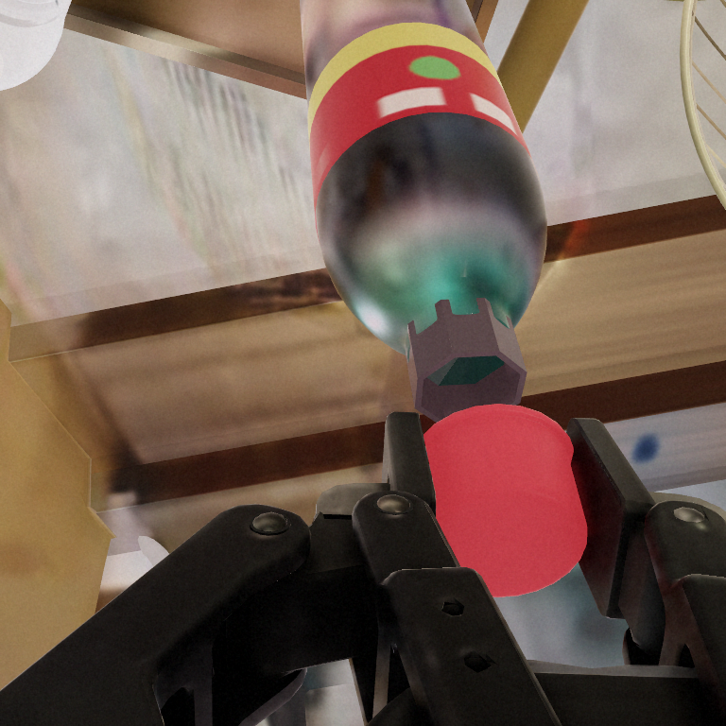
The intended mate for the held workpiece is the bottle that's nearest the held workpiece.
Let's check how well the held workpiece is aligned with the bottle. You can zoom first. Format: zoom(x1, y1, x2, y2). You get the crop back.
zoom(350, 250, 700, 600)
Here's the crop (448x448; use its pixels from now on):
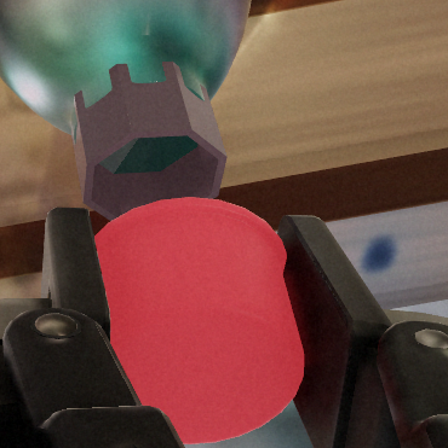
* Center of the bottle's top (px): (153, 180)
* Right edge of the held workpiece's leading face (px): (288, 256)
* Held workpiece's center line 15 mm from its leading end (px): (193, 349)
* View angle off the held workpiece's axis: 45 degrees
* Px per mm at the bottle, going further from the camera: 3.8
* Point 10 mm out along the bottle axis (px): (164, 224)
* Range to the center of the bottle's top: 18.8 cm
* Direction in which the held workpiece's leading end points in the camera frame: [0.01, -0.60, 0.80]
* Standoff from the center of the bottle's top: 24.0 mm
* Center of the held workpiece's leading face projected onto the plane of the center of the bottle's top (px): (152, 165)

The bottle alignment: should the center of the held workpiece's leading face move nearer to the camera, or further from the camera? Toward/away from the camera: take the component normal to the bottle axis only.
Further

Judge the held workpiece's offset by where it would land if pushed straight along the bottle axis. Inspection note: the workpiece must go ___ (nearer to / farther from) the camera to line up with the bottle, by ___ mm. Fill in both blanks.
Farther from, 3.9 mm

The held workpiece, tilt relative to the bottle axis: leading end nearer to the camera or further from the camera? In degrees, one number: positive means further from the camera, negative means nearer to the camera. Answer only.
9

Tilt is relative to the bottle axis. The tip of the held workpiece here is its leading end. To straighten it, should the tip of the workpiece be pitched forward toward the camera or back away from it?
The tip should be pitched forward toward the camera.
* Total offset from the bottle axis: 3.9 mm
